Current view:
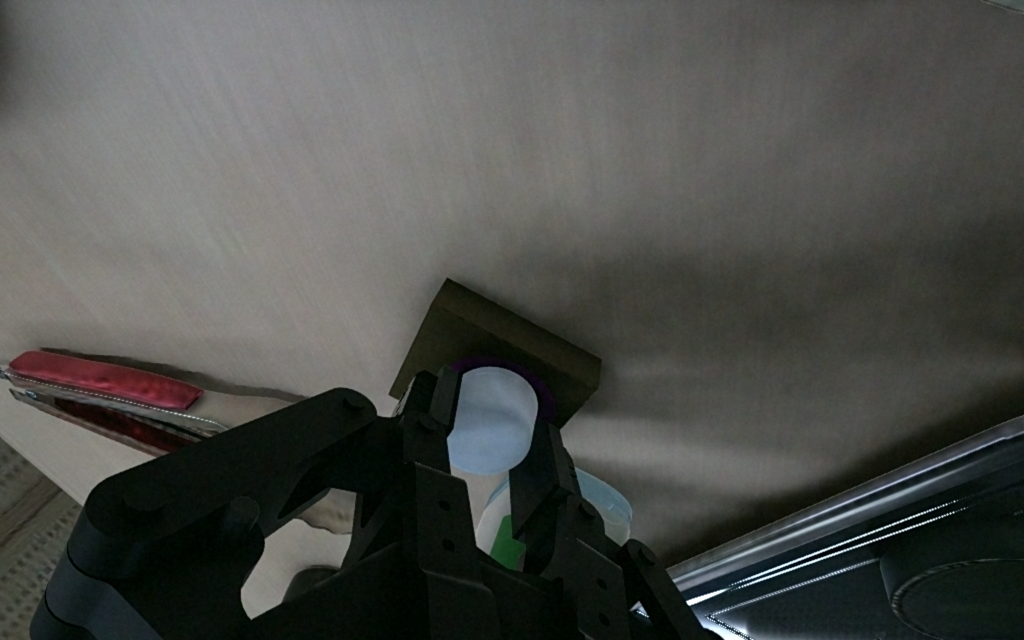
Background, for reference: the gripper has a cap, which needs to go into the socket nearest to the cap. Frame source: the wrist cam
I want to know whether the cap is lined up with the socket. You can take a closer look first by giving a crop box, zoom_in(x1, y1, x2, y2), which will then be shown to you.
zoom_in(390, 280, 560, 450)
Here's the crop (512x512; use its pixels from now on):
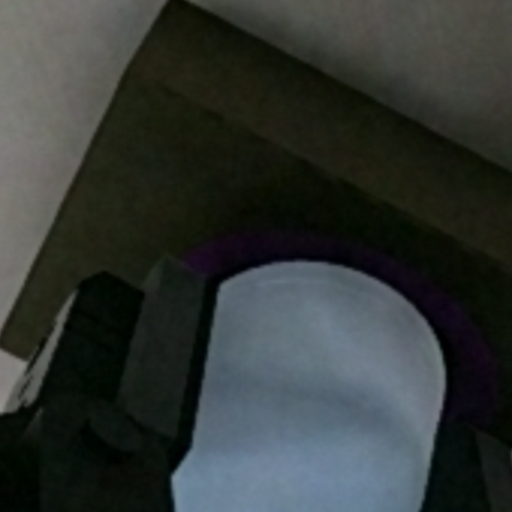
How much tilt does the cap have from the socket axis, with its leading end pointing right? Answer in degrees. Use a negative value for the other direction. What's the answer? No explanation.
-6
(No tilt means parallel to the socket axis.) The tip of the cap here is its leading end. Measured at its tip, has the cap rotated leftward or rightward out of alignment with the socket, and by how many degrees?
Leftward, 6°
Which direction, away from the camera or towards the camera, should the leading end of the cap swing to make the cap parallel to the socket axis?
towards
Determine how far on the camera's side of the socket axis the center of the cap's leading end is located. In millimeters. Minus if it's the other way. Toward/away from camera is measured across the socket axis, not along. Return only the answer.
4.1
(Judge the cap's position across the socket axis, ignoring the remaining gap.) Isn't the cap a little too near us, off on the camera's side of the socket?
Yes
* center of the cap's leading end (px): (308, 374)
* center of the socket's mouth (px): (319, 366)
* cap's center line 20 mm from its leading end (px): (291, 489)
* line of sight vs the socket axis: 48 degrees
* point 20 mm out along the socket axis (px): (276, 494)
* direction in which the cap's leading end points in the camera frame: [0.06, -0.46, 0.89]
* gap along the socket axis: 5.3 mm
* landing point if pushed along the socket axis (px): (319, 342)
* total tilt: 13 degrees
